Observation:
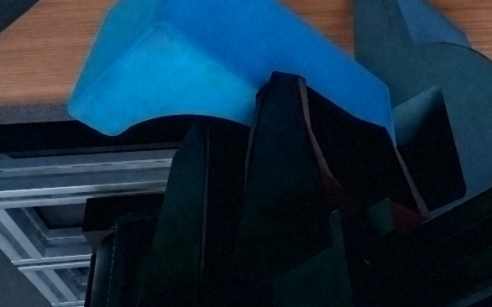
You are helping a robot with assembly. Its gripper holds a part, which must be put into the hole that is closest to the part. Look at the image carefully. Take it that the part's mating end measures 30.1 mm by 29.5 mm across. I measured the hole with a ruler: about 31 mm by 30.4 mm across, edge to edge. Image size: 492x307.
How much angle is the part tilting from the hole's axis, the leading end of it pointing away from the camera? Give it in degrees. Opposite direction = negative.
-9
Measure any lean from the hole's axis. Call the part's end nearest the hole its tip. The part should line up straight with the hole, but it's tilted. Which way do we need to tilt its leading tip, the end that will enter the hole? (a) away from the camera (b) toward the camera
a
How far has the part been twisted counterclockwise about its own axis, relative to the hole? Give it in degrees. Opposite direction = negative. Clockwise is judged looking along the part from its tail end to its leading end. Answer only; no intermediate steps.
+5
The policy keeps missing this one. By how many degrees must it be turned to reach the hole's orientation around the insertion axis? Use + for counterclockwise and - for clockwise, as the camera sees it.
-5°
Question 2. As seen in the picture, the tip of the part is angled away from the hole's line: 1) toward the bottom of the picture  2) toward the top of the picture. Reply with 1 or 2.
1
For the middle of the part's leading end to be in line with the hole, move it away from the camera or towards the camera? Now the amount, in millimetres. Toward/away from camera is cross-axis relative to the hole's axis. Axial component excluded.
Towards, 0.1 mm
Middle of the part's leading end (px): [349, 163]
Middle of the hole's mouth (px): [401, 161]
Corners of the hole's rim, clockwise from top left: [347, 133], [439, 82], [468, 195], [362, 241]
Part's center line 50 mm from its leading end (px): [171, 38]
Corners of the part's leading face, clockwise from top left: [305, 144], [391, 86], [405, 186], [303, 245]
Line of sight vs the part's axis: 54°
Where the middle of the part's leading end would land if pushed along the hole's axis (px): [390, 182]
